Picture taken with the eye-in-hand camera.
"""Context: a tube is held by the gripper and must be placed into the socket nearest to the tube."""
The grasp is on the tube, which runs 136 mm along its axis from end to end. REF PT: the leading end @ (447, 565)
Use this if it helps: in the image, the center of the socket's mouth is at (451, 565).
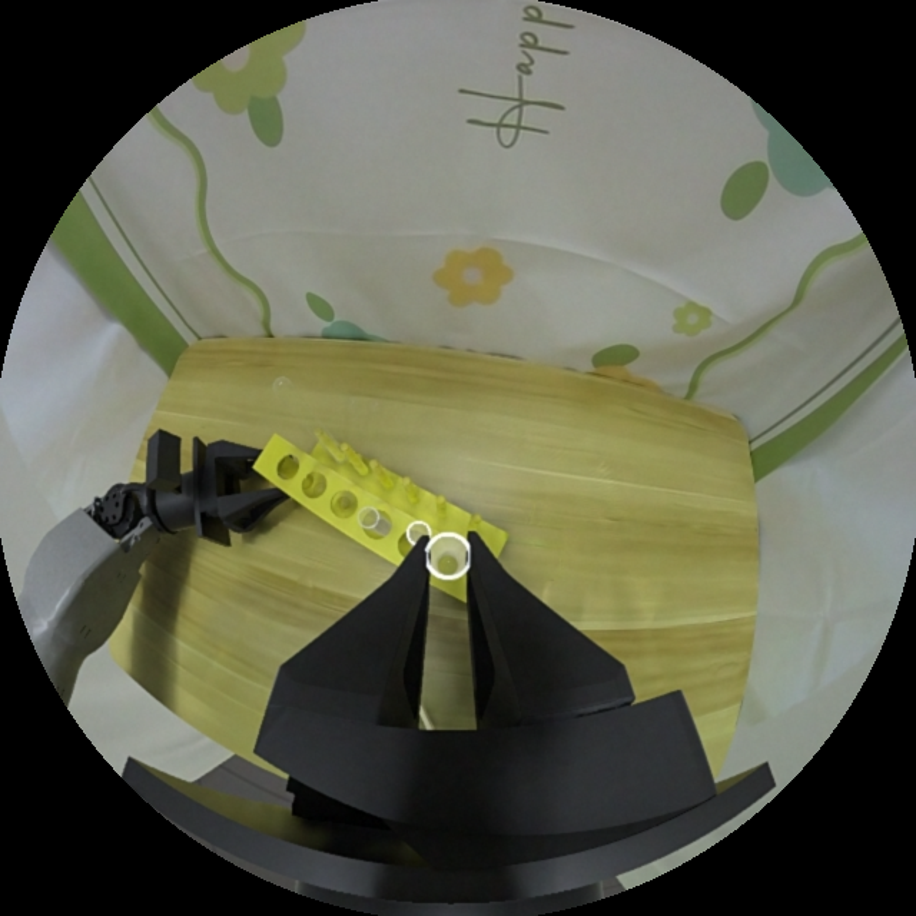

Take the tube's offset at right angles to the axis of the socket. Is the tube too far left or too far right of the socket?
left
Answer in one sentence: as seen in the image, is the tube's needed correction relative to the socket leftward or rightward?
Its needed correction is rightward.
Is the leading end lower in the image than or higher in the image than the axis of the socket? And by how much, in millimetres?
0 mm
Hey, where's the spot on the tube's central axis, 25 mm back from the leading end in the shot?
(447, 564)
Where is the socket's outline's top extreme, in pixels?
(451, 550)
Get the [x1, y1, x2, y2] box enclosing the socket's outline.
[435, 550, 466, 581]
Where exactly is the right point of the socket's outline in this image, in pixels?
(466, 565)
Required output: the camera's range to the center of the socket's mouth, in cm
23.9 cm
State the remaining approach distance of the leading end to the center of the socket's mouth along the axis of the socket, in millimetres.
Unclear from nearly end-on: about 0 to 23 mm. A side view would settle it.
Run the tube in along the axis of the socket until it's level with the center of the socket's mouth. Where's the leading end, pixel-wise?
(447, 565)
